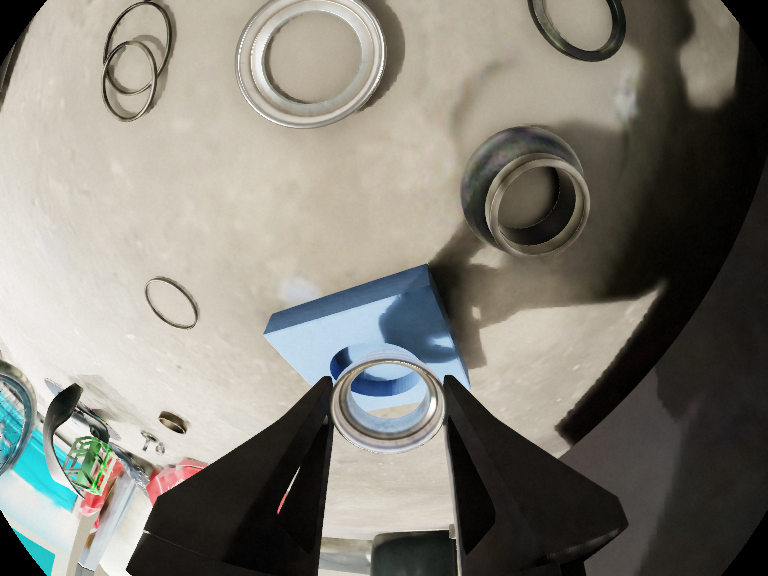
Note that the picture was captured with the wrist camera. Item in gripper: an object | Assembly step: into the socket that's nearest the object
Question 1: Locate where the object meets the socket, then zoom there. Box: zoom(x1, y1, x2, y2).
zoom(290, 260, 510, 480)
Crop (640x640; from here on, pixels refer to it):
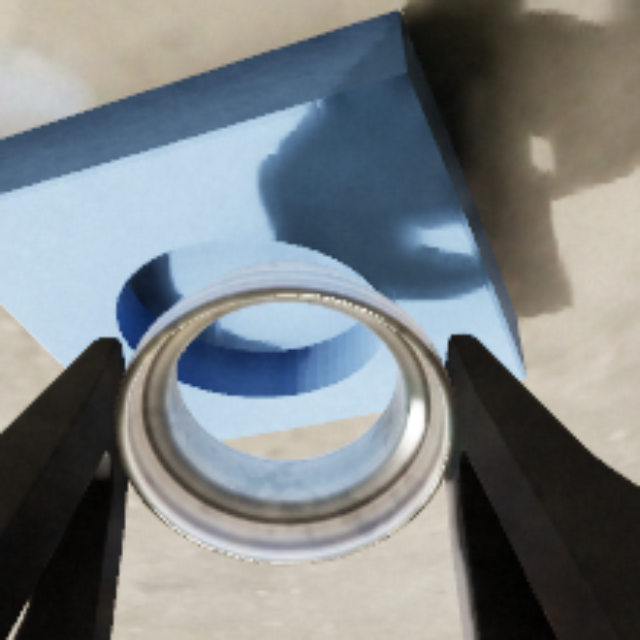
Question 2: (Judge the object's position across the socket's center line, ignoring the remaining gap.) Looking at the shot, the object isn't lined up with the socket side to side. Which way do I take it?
Left
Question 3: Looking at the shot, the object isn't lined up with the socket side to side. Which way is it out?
Right
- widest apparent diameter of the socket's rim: 270 px
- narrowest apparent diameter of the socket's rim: 158 px
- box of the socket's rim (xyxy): [116, 239, 385, 397]
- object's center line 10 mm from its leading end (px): (286, 408)
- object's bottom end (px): (286, 370)
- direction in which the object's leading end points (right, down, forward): [0.02, -0.20, 0.98]
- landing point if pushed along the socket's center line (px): (290, 265)
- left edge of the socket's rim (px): (116, 318)
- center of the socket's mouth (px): (250, 328)
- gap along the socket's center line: 18.9 mm
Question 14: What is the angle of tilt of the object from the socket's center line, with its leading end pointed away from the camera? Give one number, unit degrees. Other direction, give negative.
27
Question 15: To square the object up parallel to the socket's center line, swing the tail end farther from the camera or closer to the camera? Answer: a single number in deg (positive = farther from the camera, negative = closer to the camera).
27
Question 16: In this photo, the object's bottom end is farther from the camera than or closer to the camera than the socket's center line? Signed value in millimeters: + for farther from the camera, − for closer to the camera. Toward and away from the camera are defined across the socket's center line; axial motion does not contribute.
-16.8
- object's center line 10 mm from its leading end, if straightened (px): (284, 432)
